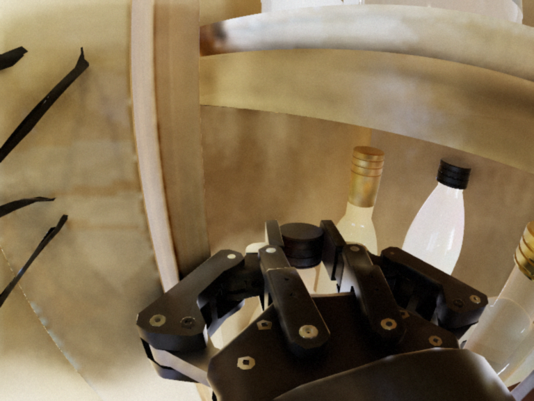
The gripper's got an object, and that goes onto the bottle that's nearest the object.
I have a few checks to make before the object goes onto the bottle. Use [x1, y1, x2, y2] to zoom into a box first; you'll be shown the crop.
[260, 200, 360, 300]
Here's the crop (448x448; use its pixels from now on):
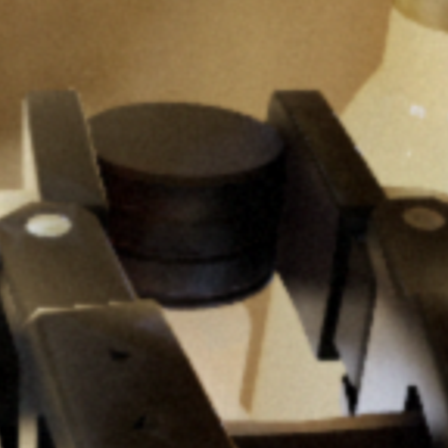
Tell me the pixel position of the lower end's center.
(172, 260)
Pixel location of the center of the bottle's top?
(163, 319)
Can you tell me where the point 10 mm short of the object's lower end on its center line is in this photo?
(176, 196)
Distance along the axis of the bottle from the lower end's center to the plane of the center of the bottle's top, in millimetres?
7.4 mm
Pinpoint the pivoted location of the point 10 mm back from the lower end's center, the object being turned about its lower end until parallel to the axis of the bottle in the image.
(178, 202)
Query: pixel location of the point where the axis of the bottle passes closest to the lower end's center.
(167, 278)
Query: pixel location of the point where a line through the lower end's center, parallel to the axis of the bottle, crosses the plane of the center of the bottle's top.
(167, 301)
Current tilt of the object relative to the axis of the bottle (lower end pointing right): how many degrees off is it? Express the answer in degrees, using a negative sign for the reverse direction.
2
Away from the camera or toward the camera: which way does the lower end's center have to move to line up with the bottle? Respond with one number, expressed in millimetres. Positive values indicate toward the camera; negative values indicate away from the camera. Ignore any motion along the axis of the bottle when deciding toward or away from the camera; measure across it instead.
4.2
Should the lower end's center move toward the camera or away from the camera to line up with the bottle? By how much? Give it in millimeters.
4.2 mm toward
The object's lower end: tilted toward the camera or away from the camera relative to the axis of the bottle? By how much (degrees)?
10° toward
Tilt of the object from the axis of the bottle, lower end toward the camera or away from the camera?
Toward
